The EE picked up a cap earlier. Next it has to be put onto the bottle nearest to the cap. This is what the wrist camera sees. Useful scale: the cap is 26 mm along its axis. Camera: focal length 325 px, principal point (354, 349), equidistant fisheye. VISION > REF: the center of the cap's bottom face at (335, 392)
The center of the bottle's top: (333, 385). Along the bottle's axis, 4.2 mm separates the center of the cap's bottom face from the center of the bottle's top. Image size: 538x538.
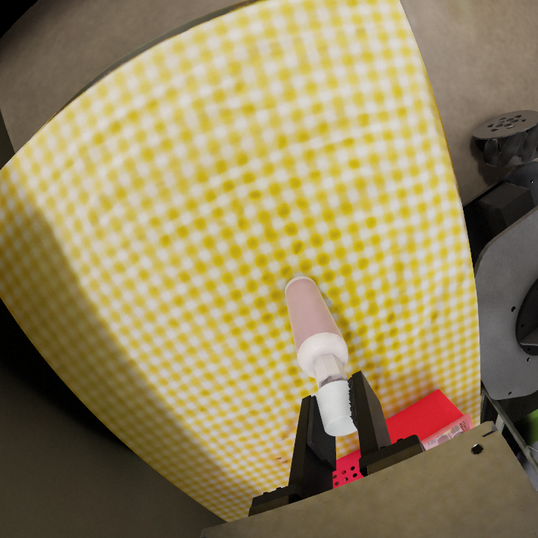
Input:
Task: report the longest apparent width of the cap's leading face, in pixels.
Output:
40 px
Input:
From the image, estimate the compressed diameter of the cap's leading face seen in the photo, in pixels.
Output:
21 px
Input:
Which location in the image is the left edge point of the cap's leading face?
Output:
(316, 397)
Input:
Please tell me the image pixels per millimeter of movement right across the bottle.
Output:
1.5
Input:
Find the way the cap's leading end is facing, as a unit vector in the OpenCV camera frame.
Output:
[-0.27, -0.74, 0.62]
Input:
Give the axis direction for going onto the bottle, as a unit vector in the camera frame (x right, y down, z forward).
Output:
[-0.27, -0.57, 0.77]
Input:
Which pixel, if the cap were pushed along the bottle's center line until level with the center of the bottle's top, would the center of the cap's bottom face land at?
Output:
(333, 387)
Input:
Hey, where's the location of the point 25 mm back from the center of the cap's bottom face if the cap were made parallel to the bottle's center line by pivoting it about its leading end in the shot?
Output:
(345, 420)
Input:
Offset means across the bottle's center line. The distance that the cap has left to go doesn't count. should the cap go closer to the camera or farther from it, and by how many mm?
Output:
closer to the camera, 2.5 mm
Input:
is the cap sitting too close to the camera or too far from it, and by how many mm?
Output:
too far from the camera, 2.5 mm
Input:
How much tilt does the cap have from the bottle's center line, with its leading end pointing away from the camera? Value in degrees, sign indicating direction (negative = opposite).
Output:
-12.6
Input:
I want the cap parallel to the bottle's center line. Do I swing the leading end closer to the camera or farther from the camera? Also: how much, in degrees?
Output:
Farther, 12.6 degrees
